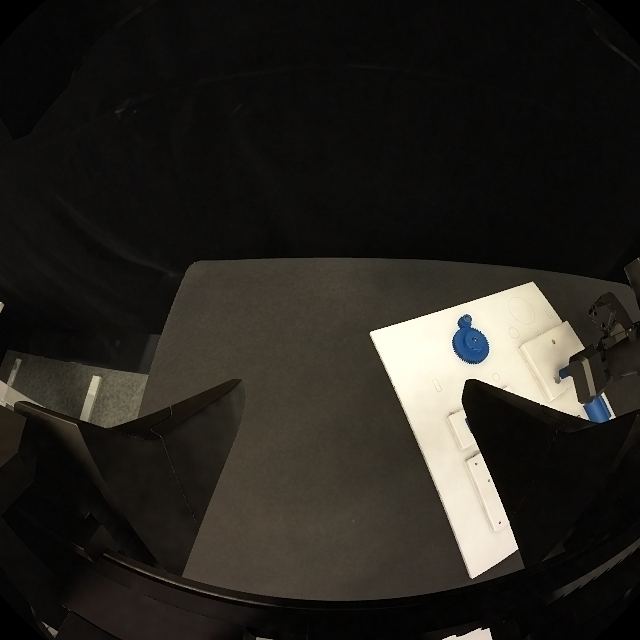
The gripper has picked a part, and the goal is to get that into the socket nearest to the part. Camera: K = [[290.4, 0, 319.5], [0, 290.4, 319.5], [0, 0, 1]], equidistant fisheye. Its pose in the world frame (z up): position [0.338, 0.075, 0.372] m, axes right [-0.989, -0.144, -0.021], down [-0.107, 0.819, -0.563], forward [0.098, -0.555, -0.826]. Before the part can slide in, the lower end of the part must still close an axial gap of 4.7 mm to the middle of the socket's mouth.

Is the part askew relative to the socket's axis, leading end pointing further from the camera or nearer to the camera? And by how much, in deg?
Hard to tell from this view: probably between 9.0° nearer and 23.0° further. I'd look again from closer, or from another side.
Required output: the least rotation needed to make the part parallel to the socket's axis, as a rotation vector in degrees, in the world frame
[6, 5, 0]
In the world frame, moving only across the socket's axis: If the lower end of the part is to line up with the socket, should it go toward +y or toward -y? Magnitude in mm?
6.5 mm +y
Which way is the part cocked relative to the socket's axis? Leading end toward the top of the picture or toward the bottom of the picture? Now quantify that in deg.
Unclear from this view: probably between 20.0° up and 13.0° down. I'd look again from closer, or from another side.
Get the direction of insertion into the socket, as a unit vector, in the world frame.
[0.00, 0.00, -1.00]
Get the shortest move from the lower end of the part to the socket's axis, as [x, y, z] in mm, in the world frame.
[8.9, 6.5, 0.0]
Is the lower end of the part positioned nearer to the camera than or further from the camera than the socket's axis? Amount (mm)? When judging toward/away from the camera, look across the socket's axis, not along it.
Hard to tell from this view: probably between 7.0 mm further and 18.0 mm further. I'd look again from closer, or from another side.
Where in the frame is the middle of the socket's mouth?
[557, 379]
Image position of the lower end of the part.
[561, 374]
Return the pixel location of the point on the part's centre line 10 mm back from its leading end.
[565, 372]
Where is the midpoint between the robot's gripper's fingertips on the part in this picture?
[569, 370]
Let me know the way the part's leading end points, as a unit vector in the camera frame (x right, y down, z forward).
[-0.04, 0.47, 0.88]
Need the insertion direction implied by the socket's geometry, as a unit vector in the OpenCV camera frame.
[0.02, 0.56, 0.83]
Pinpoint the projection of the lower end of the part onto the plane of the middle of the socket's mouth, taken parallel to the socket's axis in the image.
[559, 375]
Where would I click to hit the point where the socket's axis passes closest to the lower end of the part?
[558, 377]
